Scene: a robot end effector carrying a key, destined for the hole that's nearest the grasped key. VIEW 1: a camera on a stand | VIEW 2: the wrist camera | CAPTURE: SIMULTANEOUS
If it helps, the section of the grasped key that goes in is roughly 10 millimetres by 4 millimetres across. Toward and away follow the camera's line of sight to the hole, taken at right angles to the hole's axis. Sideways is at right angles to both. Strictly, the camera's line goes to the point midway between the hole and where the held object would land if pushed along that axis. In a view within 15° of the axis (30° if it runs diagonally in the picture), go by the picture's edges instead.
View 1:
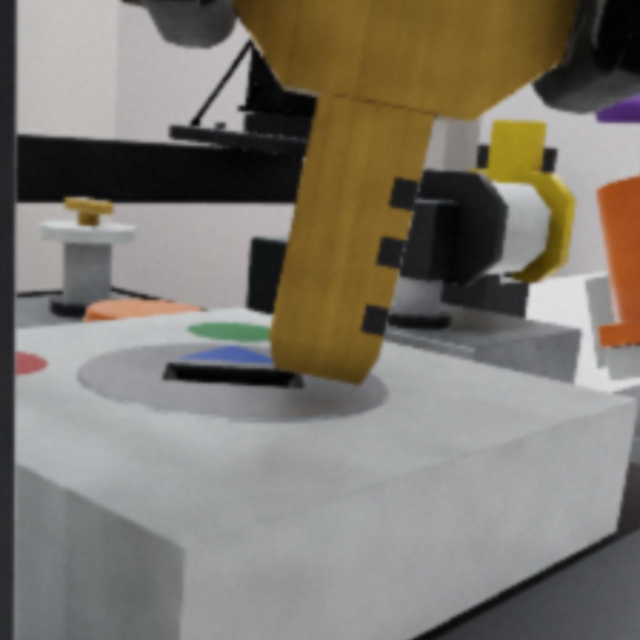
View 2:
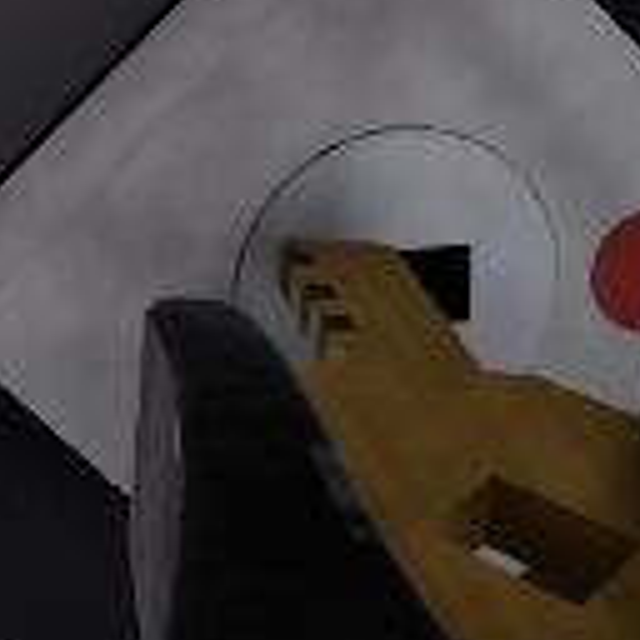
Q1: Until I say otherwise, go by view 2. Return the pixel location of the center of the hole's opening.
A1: (397, 288)

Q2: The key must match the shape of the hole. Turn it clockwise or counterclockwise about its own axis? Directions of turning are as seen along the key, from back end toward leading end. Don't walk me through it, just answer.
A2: counterclockwise

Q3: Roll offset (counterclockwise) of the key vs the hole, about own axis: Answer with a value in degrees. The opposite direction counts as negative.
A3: -5

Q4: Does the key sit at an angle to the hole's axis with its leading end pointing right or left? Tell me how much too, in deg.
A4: 6° right

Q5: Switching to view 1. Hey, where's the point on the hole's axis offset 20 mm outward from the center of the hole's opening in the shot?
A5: (247, 162)

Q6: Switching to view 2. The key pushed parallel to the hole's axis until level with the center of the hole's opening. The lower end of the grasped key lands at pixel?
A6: (316, 240)

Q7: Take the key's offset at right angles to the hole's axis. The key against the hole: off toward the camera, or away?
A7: toward the camera

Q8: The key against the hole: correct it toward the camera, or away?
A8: away

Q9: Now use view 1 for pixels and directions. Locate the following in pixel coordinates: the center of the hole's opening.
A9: (233, 375)

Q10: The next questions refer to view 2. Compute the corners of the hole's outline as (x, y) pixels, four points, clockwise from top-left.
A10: (332, 261), (464, 251), (462, 315), (331, 326)

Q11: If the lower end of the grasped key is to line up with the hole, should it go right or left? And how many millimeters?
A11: 2.1 mm right

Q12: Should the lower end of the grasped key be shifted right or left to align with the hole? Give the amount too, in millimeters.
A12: 2.1 mm right

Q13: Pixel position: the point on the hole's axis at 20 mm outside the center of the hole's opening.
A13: (516, 405)

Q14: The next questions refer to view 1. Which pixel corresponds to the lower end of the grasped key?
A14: (316, 375)

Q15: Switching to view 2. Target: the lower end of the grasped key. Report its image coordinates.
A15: (324, 248)

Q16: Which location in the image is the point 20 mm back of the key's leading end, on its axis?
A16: (400, 368)

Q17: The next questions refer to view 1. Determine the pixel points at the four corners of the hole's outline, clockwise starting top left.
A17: (173, 364), (293, 371), (298, 386), (169, 379)

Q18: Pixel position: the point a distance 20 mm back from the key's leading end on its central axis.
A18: (365, 153)

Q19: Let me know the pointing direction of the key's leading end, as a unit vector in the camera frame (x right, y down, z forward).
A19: [-0.19, 0.96, 0.23]

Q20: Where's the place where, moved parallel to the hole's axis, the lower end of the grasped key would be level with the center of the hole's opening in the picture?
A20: (315, 393)

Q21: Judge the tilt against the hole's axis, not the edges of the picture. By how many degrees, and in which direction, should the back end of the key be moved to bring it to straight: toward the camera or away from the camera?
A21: 2°, toward the camera

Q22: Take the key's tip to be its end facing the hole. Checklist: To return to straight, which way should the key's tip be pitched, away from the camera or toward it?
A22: The tip should be pitched 2° away from the camera.

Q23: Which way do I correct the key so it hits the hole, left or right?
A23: left

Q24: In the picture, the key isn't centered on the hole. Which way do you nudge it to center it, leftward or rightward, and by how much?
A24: Leftward, 7.8 mm
